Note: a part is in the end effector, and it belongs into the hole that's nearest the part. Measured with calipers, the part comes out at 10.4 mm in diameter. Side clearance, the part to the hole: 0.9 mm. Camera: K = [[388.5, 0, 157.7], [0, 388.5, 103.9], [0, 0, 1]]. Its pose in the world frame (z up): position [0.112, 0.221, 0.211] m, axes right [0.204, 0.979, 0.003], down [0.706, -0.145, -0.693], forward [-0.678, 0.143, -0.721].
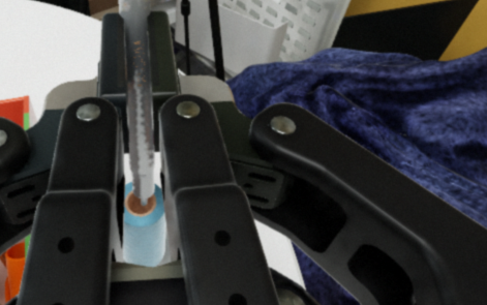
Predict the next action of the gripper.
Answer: Swing the part's top 6° toward the viewer, pivoting on its bottom. Shift the part 2 mm to the left and 5 mm away from the viewer. Then push it straight in.
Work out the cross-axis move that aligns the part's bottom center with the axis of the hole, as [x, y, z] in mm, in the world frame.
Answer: [-4.8, -0.9, 0.0]
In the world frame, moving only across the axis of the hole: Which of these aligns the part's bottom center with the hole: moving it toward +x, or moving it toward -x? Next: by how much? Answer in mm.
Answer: -x, 5 mm
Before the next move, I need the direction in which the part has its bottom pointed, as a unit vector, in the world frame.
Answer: [0.10, -0.01, -1.00]
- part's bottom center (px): (144, 204)
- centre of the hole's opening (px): (140, 201)
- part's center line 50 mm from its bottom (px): (140, 122)
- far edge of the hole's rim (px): (140, 190)
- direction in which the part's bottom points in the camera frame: [0.00, 0.76, 0.65]
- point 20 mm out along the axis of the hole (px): (139, 177)
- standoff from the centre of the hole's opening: 6 mm
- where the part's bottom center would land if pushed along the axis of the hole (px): (144, 210)
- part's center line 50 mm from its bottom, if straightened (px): (140, 132)
